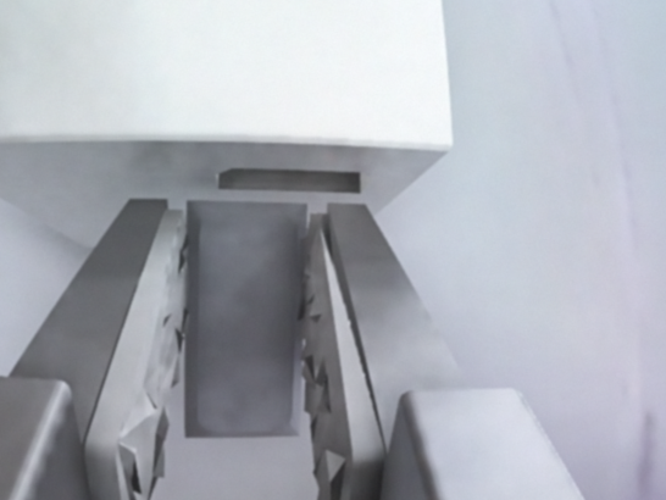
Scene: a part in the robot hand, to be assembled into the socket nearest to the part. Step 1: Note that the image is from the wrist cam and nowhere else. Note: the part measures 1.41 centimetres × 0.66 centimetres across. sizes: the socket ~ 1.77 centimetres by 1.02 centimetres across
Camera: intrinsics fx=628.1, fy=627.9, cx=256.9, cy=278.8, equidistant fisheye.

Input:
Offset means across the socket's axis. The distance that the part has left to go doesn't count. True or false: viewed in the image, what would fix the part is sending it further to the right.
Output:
True

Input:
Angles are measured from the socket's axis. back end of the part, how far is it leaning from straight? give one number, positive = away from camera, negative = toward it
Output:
+10°

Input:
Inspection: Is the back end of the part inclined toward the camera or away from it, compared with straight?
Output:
The back end is inclined 10° away from the camera.

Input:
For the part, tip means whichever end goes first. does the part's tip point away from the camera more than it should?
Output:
no

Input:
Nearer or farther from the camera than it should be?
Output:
farther

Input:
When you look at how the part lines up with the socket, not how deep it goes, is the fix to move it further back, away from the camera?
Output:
No

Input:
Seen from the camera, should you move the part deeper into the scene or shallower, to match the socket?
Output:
Shallower
